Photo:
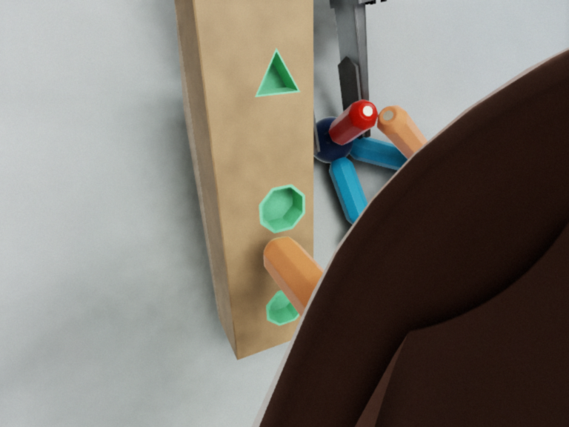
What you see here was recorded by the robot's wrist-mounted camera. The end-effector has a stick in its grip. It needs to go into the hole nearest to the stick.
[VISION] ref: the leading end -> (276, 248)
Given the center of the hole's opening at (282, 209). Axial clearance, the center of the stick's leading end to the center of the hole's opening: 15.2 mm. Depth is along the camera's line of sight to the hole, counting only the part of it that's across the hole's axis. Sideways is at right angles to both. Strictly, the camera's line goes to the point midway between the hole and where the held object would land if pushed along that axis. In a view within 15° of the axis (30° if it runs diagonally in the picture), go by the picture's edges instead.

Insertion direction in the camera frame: [-0.41, -0.39, 0.82]
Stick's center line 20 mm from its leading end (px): (295, 271)
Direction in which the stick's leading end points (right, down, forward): [-0.42, -0.40, 0.82]
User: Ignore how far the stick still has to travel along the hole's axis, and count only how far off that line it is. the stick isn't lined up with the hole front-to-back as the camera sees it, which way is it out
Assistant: back, away from the camera
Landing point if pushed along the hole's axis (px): (263, 233)
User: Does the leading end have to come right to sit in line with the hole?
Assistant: Yes
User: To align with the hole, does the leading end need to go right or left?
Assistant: Right
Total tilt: 0°
